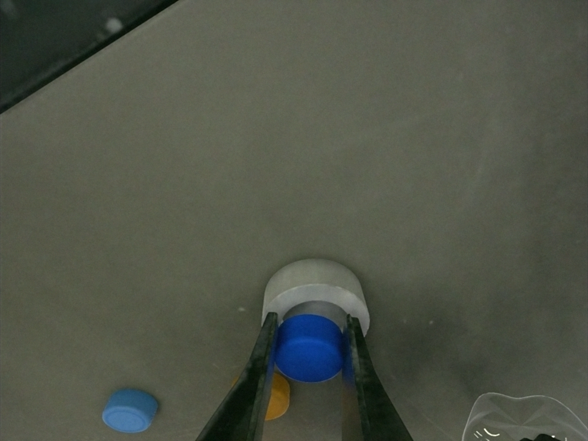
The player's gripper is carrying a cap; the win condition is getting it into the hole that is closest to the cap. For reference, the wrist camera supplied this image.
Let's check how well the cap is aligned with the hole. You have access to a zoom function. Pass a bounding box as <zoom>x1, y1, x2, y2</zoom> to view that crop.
<zoom>260, 270, 400, 410</zoom>
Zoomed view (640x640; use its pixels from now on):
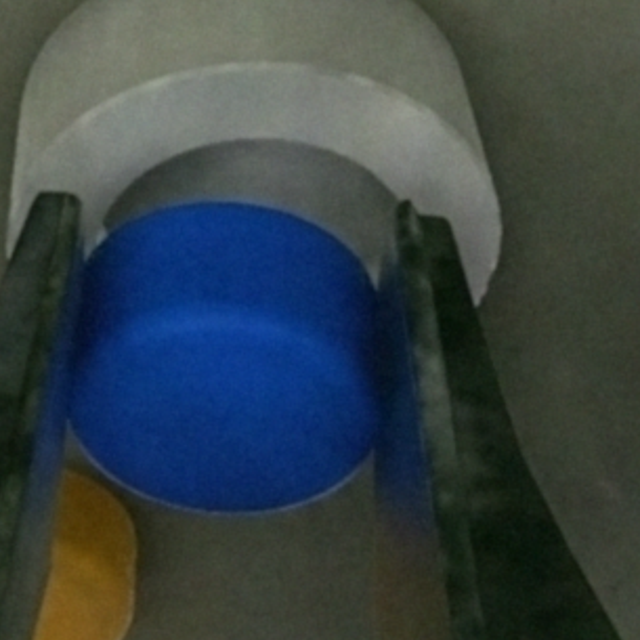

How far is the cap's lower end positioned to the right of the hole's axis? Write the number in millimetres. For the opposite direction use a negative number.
-3.3

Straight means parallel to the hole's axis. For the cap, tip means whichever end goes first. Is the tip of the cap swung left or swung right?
It's swung right.

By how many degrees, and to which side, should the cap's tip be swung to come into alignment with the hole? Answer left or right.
4 degrees, left

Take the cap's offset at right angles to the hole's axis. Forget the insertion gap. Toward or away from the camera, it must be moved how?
Away from the camera

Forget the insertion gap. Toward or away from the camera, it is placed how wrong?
Too much toward the camera

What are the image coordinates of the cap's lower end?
(225, 308)

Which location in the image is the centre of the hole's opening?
(253, 255)

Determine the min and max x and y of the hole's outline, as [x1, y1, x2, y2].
[95, 138, 412, 360]

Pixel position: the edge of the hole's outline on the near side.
(246, 138)

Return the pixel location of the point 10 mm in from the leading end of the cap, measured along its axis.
(222, 395)

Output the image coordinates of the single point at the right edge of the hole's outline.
(412, 246)

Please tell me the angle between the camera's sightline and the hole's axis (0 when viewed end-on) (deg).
49

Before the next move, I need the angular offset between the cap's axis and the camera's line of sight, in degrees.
51

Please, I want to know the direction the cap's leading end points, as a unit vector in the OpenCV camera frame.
[0.07, -0.50, 0.86]

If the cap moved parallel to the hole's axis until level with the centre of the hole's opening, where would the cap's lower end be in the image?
(221, 230)

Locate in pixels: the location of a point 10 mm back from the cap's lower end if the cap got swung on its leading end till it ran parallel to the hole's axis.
(230, 394)
